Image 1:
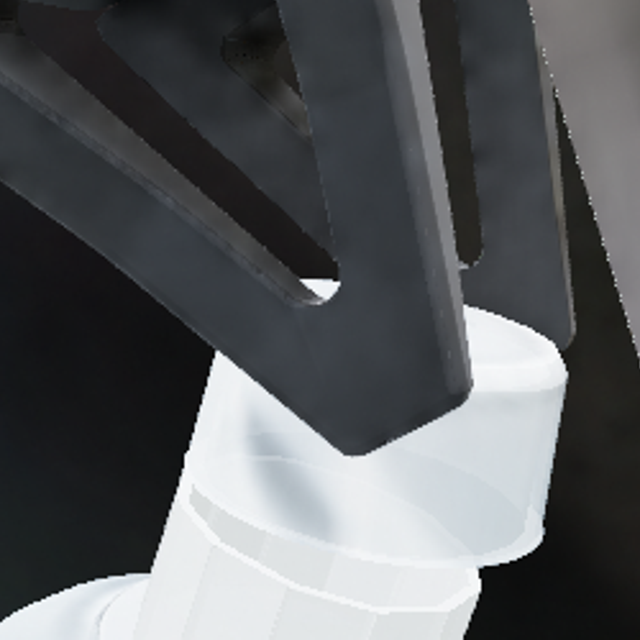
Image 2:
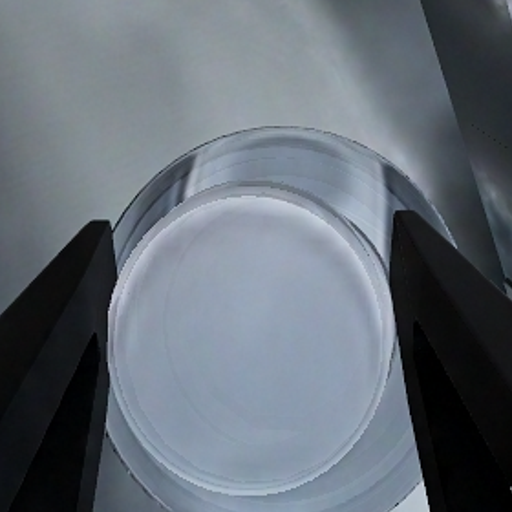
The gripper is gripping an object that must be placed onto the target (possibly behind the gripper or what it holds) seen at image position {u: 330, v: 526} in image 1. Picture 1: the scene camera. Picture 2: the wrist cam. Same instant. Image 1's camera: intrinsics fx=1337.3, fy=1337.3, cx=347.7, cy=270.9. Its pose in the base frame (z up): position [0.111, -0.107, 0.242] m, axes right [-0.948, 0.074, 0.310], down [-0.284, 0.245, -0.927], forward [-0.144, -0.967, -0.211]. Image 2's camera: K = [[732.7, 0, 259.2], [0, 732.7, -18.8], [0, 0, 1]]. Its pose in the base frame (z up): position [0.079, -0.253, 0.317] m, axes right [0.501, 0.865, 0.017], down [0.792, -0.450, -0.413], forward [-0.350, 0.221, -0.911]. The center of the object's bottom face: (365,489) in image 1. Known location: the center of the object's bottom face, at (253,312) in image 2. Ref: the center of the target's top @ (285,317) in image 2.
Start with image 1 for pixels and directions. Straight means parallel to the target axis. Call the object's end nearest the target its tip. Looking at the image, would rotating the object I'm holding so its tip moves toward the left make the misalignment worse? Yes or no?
No
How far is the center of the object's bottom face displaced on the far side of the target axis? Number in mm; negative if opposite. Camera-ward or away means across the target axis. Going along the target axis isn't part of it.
5.0
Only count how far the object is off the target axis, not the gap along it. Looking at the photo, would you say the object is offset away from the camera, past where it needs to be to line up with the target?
Yes
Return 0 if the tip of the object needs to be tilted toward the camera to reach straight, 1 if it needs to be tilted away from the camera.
1
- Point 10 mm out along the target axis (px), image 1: (358,447)
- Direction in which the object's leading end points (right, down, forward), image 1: [-0.19, 0.97, 0.17]
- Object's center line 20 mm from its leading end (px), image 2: (256,333)
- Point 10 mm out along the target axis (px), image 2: (289,317)
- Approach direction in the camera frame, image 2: [-0.02, 0.41, 0.91]
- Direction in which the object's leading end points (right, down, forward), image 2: [-0.03, 0.29, 0.96]
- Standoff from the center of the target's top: 3.7 mm
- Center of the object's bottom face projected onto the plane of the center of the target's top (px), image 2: (253,312)
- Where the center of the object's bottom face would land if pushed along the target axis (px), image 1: (355,517)
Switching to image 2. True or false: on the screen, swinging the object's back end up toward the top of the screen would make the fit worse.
False
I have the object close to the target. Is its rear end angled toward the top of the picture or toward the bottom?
Bottom
